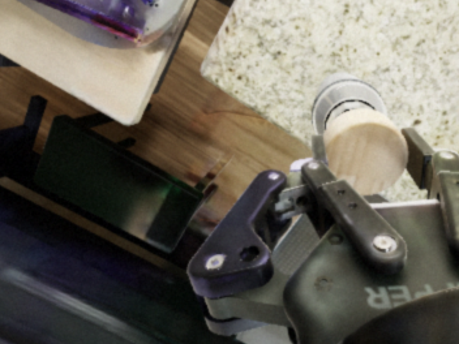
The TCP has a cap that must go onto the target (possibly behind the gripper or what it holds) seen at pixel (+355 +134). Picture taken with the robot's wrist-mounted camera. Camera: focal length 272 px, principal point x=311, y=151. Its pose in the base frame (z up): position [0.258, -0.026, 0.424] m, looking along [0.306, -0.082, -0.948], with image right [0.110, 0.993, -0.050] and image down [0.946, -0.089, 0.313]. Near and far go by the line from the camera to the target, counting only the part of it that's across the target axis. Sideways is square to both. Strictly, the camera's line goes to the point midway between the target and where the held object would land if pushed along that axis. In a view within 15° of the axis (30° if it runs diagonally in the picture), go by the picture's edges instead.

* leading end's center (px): x=359, y=144
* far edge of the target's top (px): x=365, y=159
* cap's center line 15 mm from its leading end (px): x=363, y=155
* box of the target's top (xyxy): [326, 105, 384, 161]
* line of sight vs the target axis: 15.8°
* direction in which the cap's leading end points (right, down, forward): [-0.03, -0.43, 0.90]

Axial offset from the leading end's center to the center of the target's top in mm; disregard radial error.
Hard to tell from this far: probably 20 to 41 mm. A closer look would settle it.
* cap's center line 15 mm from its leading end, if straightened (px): x=362, y=152
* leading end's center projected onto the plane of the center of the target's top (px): x=355, y=134

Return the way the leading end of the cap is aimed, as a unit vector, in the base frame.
[-0.14, -0.06, -0.99]

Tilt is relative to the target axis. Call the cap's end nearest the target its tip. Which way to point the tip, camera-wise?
Away from the camera.

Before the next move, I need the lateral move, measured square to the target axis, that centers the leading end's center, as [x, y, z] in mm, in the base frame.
[-0.6, 0.1, 0.0]

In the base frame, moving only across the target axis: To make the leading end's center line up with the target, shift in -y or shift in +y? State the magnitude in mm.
0.1 mm +y

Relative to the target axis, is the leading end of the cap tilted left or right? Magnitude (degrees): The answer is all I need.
1.1° left
